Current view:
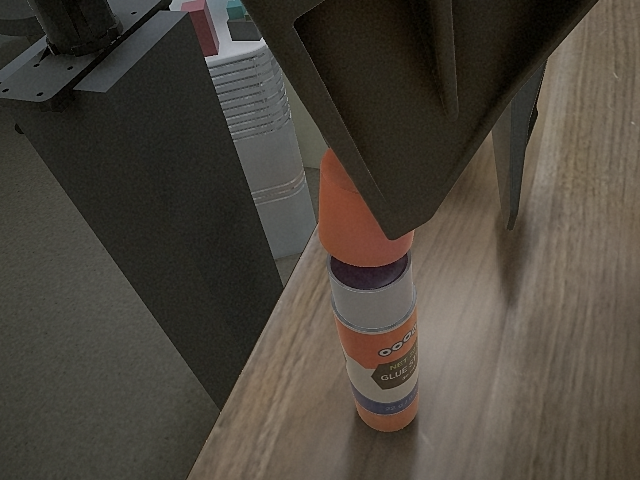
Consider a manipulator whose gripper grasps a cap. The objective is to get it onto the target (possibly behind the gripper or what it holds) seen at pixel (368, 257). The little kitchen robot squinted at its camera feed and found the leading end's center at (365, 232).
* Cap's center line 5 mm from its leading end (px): (366, 219)
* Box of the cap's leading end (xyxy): [318, 201, 412, 267]
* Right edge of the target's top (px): (411, 252)
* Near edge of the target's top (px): (372, 292)
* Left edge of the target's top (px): (325, 262)
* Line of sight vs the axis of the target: 39°
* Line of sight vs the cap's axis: 46°
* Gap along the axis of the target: 5.0 mm
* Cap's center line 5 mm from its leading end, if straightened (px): (363, 220)
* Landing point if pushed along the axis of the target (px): (366, 243)
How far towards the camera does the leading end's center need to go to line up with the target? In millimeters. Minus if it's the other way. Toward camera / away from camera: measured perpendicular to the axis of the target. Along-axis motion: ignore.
5.3
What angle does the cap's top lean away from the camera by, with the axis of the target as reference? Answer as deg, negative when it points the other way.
3
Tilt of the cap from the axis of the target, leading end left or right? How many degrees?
9° left
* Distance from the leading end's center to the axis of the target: 5.3 mm
